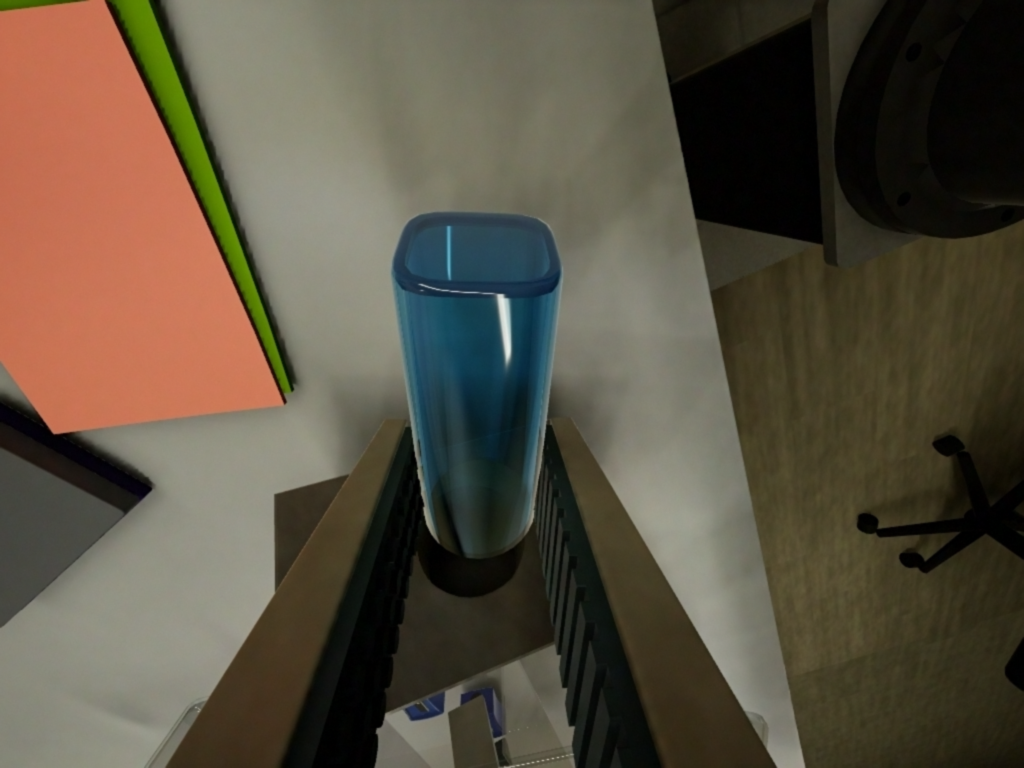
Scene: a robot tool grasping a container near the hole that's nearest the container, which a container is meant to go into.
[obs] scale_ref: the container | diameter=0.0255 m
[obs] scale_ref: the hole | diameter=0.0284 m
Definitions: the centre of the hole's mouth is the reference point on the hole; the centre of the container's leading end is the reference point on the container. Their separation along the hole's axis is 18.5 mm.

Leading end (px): (480, 502)
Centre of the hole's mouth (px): (471, 536)
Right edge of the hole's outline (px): (525, 534)
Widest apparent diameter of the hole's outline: 114 px
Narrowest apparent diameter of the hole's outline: 107 px
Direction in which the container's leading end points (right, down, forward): [-0.05, 0.71, 0.71]
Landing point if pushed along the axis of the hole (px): (479, 525)

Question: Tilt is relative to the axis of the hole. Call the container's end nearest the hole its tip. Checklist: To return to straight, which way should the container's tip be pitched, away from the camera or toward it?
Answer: The tip should be pitched 9° away from the camera.

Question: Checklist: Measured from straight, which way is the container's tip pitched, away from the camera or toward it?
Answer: The tip is pitched 9° toward the camera.

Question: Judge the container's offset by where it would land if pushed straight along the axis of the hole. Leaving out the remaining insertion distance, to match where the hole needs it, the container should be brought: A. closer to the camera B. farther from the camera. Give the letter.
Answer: A

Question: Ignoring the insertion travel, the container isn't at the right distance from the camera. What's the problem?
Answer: It's too far from the camera.
